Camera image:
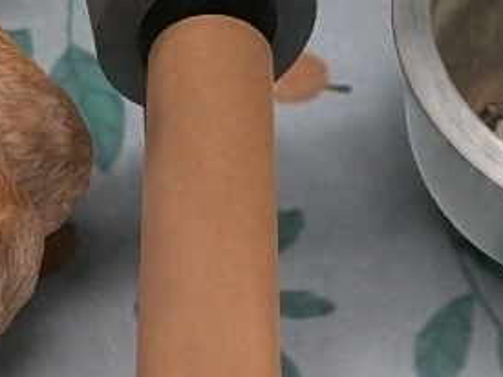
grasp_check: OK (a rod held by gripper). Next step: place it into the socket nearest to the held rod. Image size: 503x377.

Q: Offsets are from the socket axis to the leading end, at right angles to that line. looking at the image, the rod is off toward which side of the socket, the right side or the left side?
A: the left side
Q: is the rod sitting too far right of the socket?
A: no
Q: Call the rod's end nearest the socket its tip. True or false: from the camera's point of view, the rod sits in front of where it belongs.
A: False
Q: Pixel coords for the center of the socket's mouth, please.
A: (207, 35)
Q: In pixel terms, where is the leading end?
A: (210, 61)
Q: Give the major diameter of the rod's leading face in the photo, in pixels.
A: 125
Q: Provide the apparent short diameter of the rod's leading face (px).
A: 94
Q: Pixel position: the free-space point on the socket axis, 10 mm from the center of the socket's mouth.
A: (216, 70)
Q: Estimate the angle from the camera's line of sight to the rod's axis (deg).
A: 46
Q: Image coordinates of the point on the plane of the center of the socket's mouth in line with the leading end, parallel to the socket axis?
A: (206, 45)
